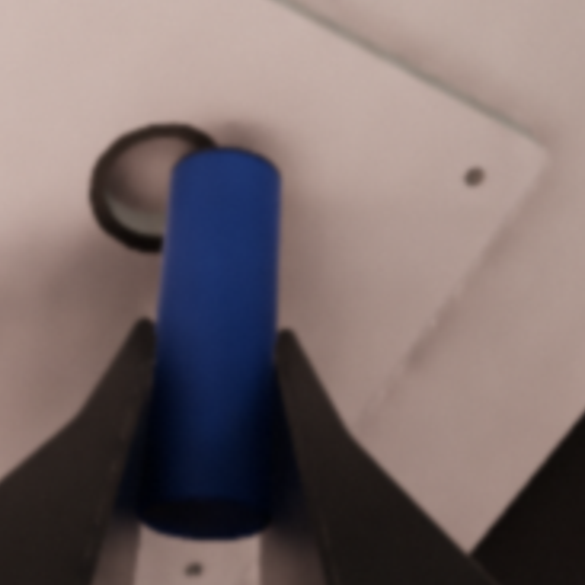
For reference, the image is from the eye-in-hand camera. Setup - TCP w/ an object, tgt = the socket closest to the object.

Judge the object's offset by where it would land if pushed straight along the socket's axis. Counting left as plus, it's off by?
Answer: -10 mm

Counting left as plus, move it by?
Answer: 10 mm

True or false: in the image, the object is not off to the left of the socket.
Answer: True

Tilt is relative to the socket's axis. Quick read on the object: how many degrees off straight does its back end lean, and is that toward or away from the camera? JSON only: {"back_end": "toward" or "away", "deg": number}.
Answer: {"back_end": "away", "deg": 25}

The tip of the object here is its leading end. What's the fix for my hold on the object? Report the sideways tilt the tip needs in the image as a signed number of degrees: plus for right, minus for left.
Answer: -19°

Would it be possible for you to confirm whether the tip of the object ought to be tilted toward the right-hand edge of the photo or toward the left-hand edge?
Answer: It ought to be tilted toward the left-hand edge.

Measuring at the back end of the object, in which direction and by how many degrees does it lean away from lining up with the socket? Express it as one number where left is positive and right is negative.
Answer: +19°

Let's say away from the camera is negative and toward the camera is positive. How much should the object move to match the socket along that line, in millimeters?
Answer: -2 mm
